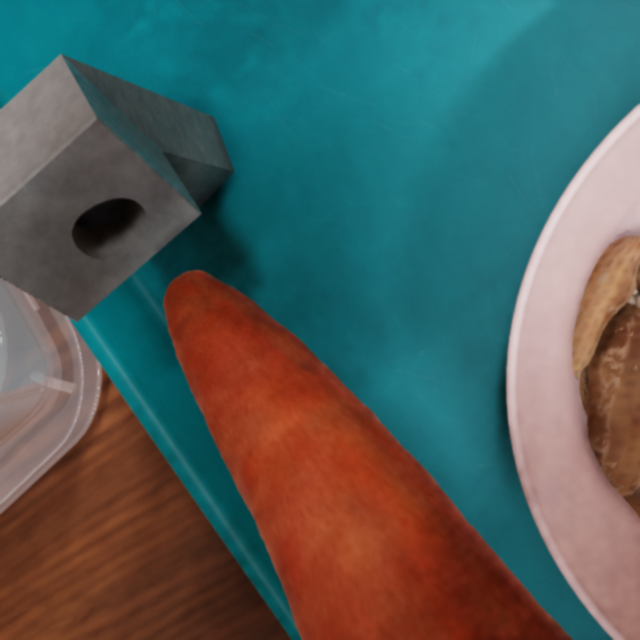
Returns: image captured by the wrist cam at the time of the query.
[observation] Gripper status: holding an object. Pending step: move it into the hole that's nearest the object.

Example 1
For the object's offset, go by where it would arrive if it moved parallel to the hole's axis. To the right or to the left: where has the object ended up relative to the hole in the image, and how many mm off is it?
To the right, 7 mm
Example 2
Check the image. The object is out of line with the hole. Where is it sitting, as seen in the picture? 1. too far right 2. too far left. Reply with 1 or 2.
1
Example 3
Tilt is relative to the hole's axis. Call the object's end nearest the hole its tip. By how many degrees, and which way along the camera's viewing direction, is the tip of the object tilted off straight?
4° away from the camera
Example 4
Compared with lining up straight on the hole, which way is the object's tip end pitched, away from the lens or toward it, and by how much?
Away from the lens, 4°
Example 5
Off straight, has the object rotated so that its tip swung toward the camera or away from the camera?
Away from the camera
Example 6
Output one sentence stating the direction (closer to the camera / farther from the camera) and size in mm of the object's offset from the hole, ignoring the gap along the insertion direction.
The object is 2 mm farther from the camera.
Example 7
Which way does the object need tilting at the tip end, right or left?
Right
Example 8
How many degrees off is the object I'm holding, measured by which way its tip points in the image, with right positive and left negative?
-2°
